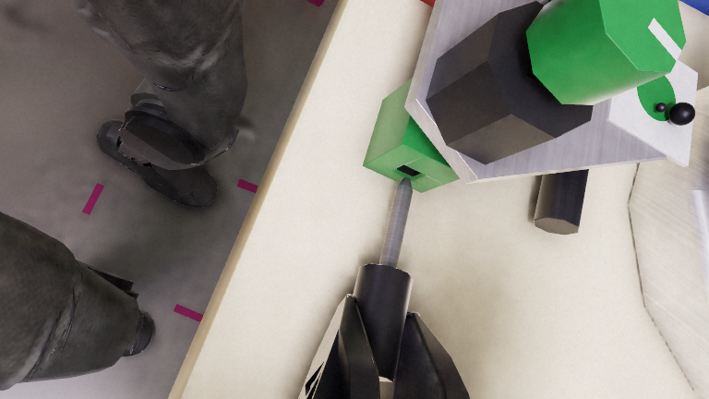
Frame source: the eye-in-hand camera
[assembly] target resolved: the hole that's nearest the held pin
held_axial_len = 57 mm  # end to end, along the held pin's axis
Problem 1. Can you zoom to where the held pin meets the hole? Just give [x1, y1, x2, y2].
[340, 140, 490, 290]
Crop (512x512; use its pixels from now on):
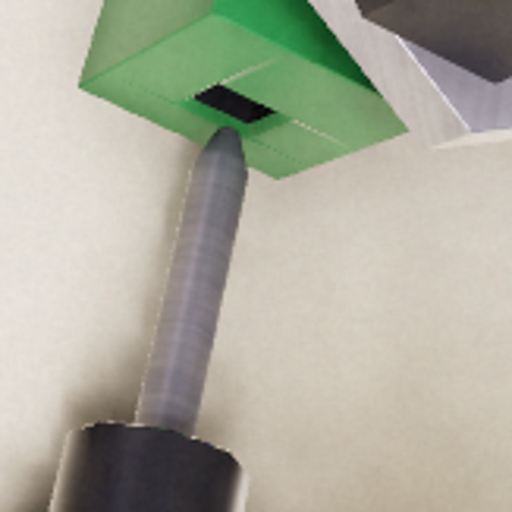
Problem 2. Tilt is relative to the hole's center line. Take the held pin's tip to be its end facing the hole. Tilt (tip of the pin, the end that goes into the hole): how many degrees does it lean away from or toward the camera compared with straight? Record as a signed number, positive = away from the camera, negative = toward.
3°
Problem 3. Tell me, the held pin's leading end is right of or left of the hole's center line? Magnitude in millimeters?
Right, 0.1 mm
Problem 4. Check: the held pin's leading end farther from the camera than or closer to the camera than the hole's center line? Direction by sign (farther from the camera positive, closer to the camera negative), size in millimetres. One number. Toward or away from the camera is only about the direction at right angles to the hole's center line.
-0.1
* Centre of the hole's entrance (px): (234, 109)
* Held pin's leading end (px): (229, 129)
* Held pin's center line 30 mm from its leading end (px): (157, 460)
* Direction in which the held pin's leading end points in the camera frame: [0.23, -0.90, 0.37]
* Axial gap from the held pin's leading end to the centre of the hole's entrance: 2.0 mm
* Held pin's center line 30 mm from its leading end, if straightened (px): (133, 459)
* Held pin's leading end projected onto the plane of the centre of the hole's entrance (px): (234, 108)
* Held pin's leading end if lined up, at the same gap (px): (228, 129)
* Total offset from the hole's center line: 0.1 mm
